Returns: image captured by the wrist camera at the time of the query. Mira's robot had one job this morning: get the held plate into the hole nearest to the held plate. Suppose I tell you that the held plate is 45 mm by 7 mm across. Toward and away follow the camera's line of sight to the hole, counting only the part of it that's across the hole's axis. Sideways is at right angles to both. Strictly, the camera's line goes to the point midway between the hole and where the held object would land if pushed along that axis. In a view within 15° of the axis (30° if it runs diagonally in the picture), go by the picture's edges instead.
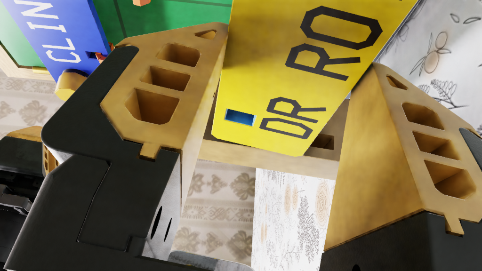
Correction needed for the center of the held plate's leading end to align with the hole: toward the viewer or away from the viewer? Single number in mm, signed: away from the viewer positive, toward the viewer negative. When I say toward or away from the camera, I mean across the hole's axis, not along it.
12.3
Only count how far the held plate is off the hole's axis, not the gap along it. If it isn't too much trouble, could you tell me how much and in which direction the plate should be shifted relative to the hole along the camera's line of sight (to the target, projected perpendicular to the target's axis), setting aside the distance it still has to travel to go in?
12.3 mm away from the camera
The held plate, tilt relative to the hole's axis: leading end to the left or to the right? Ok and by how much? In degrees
0.7° left
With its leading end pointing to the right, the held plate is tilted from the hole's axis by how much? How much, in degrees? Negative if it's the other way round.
-0.7
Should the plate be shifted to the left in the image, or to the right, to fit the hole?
It should be shifted to the right.
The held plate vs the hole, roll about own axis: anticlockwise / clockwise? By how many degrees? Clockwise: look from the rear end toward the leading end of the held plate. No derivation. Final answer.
3.5° clockwise
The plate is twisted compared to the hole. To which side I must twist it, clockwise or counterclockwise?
Counterclockwise
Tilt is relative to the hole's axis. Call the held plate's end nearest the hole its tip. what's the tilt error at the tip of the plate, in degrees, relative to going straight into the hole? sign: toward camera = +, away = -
+5.0°
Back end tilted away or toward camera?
away
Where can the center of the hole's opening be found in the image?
[289, 135]
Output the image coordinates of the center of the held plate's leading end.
[257, 141]
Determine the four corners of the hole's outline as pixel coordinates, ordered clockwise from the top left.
[246, 121], [334, 135], [333, 150], [244, 135]
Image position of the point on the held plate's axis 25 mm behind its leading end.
[267, 116]
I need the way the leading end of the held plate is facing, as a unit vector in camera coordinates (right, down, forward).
[-0.15, 0.45, 0.88]
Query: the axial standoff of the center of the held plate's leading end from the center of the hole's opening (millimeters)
3.6
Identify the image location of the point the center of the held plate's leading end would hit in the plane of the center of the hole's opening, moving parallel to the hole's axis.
[256, 144]
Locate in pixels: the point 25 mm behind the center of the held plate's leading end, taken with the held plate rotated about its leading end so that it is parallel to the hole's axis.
[265, 119]
